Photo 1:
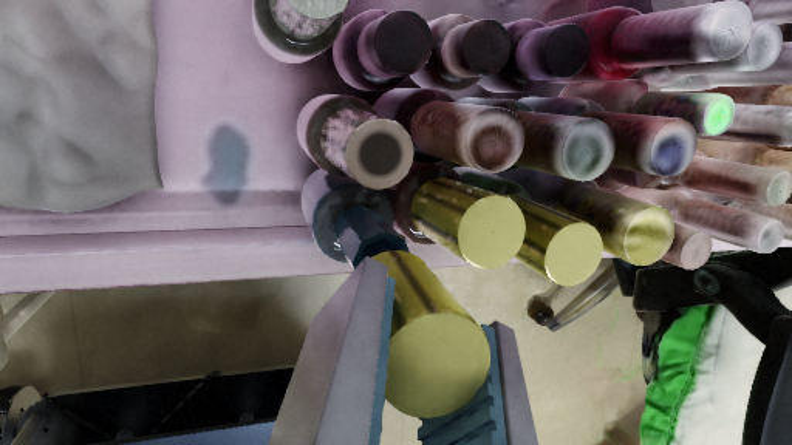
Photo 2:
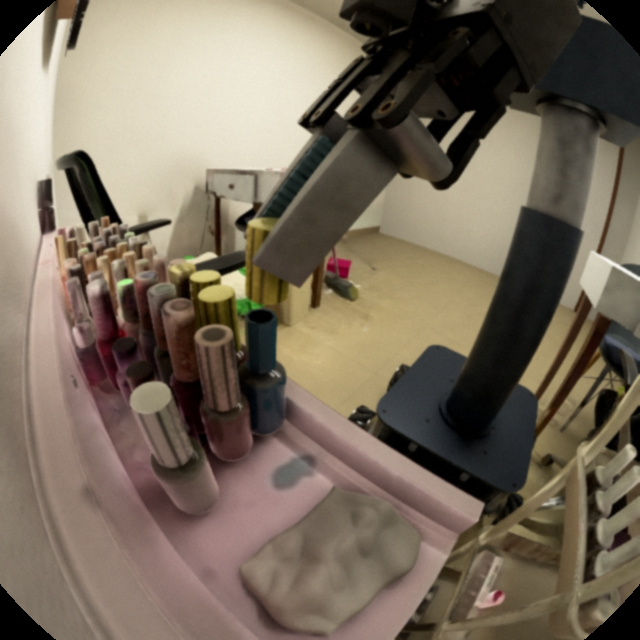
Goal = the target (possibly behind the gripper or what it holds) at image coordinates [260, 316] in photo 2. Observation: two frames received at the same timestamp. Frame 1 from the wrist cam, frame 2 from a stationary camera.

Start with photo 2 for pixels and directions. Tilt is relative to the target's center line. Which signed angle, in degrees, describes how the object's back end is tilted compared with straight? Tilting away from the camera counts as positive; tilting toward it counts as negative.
-4°

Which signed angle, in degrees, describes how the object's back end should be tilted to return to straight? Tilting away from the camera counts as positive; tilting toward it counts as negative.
+4°

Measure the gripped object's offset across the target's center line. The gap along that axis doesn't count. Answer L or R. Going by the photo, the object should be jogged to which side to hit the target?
L

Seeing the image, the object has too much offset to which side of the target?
The right

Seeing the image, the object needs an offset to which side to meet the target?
The left

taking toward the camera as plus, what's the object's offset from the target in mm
-1.9 mm
